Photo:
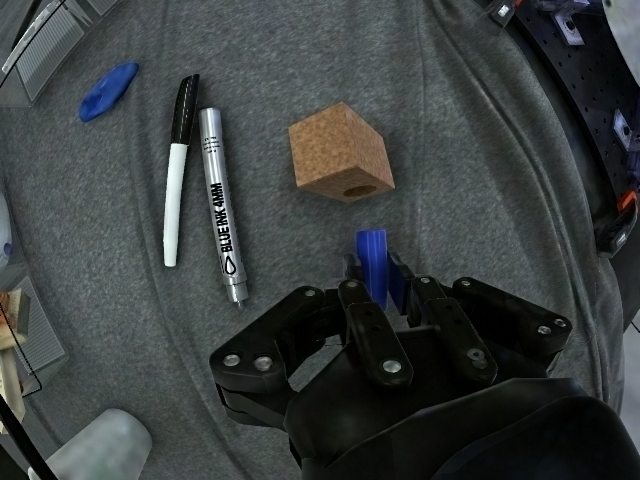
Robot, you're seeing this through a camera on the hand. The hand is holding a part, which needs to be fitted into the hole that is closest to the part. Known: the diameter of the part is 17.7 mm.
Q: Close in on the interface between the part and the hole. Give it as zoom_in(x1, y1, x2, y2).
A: zoom_in(260, 150, 430, 320)
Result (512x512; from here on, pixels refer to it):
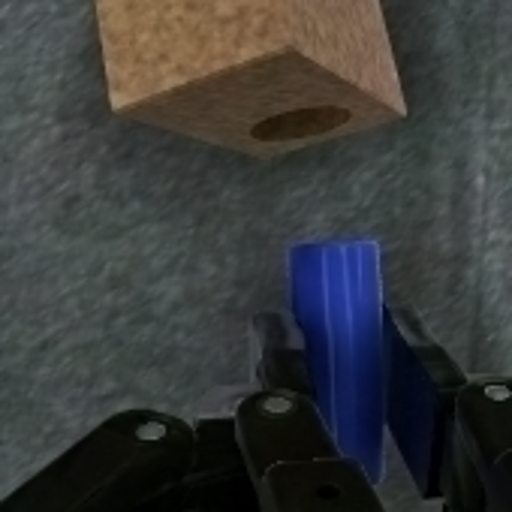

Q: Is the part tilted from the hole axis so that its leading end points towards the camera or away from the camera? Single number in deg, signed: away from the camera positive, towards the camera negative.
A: -8

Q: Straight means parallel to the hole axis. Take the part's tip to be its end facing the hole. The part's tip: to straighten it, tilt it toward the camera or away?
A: Away, by 8°.

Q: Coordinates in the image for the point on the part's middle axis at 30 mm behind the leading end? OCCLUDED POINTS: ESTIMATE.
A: (339, 398)

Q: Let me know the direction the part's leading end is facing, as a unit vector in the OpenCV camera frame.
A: [-0.05, -1.00, -0.02]

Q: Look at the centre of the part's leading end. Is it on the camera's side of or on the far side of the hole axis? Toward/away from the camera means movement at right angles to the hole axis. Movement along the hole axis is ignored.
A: Far side

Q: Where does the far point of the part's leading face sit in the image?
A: (333, 243)

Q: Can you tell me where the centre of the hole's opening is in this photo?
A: (300, 124)

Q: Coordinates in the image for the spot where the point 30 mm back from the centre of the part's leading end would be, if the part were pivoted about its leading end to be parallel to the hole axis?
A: (360, 398)

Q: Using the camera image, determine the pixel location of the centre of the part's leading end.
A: (332, 242)

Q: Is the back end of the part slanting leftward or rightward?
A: It slants leftward.

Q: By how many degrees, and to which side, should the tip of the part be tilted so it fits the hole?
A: 8° to the left

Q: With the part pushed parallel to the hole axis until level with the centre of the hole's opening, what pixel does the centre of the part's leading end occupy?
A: (311, 134)

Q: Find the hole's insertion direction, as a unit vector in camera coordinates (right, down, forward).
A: [-0.16, -0.98, 0.14]
